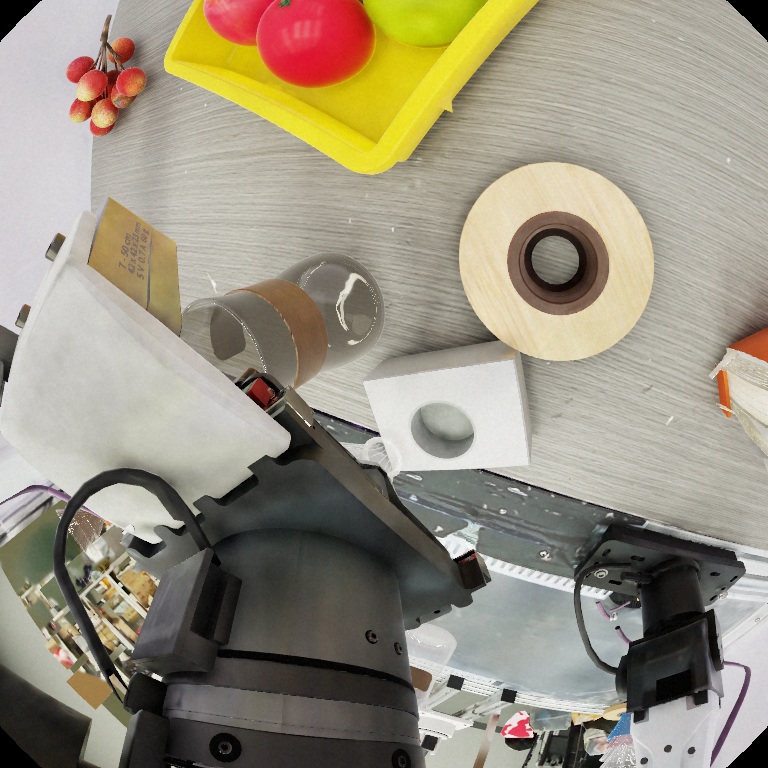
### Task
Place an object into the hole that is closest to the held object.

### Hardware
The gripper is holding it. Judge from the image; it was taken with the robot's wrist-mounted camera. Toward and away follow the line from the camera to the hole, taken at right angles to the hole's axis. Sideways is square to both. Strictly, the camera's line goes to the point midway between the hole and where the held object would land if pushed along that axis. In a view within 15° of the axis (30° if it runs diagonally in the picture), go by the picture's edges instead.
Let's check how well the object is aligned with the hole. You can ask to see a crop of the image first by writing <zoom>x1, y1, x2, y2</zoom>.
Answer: <zoom>260, 340, 510, 590</zoom>
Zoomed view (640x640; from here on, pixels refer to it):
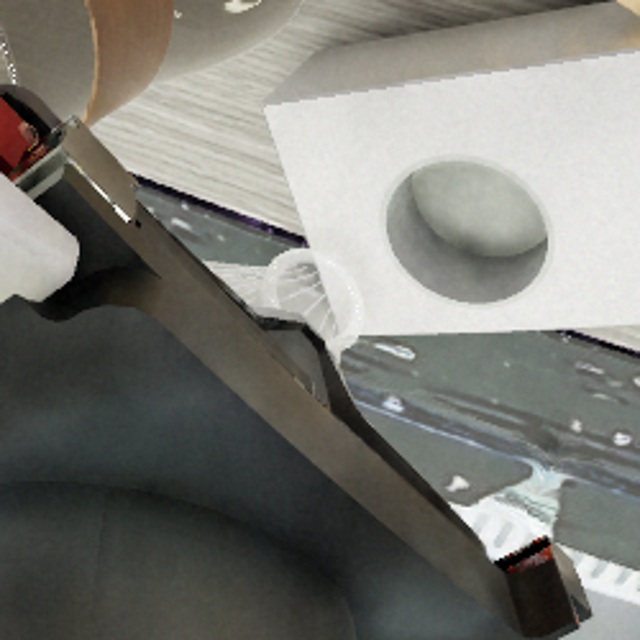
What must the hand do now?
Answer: Tilt the object's tail end 10° right and 5° away from the camera, pivoting on its leading end. Shift the object 27.3 mm right and 41.0 mm towards the camera. Then slide it straight in.
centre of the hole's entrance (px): (465, 235)
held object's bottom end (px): (314, 300)
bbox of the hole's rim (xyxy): [386, 160, 547, 303]
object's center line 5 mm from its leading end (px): (306, 307)
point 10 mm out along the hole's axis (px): (455, 255)
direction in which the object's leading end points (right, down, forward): [0.49, -0.26, 0.83]
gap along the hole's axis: 8.1 mm
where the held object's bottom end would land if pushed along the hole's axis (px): (325, 284)
